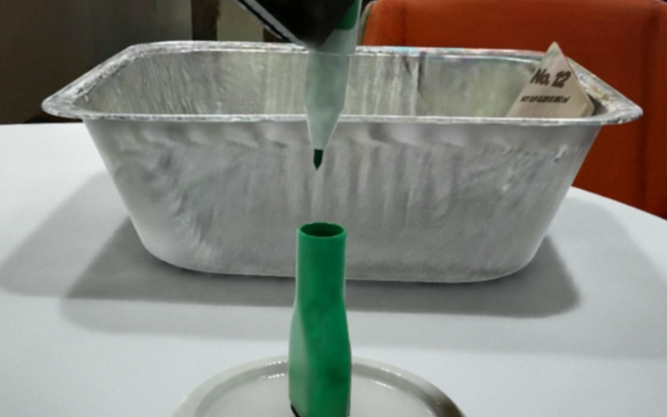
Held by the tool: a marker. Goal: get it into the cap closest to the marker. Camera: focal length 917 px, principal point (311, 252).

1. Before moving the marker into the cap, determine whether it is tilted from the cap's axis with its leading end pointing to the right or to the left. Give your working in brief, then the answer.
Leading end at (316, 171)
20 mm back along its center line: (327, 75)
If it were straight, that would be at (318, 75)
The difference has a component of 8.3 px to the right
At about 4.96 px/mm, that's 8.3 / 4.96 = 1.7 mm
Its rear end leans asin(1.7 / 20) = 5° that way, so its leading end points to the left
Final answer: left
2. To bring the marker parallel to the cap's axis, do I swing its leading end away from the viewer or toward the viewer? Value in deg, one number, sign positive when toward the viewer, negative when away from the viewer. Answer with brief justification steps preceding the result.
Leading end at (316, 171)
20 mm back along its center line: (327, 75)
If it were straight, that would be at (318, 75)
The difference has a component of 0.8 px away from the viewer
At about 0.86 px/mm, that's 0.8 / 0.86 = 0.9 mm
Its rear end leans asin(0.9 / 20) = 3° that way, so its leading end points toward the viewer
Final answer: -3
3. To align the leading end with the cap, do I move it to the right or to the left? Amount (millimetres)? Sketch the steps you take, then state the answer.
Leading end at (316, 171), cap at (322, 229)
Gap along the axis ≈ 13.3 mm
Pushed straight in, it lands at (315, 231)
Its miss has a component of 6.8 px to the left
Scale that way ≈ 4.66 px/mm
Offset = 6.8 / 4.66 = 1.5 mm
Final answer: right, 1.5 mm
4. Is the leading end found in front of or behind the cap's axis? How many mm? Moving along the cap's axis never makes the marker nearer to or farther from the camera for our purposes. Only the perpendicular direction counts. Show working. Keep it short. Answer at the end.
Leading end at (316, 171), cap at (322, 229)
Gap along the axis ≈ 13.3 mm
Pushed straight in, it lands at (315, 231)
Its miss has a component of 1.9 px toward the viewer
Scale that way ≈ 1.55 px/mm
Offset = 1.9 / 1.55 = 1.2 mm
Final answer: in front, 1.2 mm
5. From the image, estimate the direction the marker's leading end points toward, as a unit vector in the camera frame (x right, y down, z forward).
[-0.11, 0.94, 0.31]
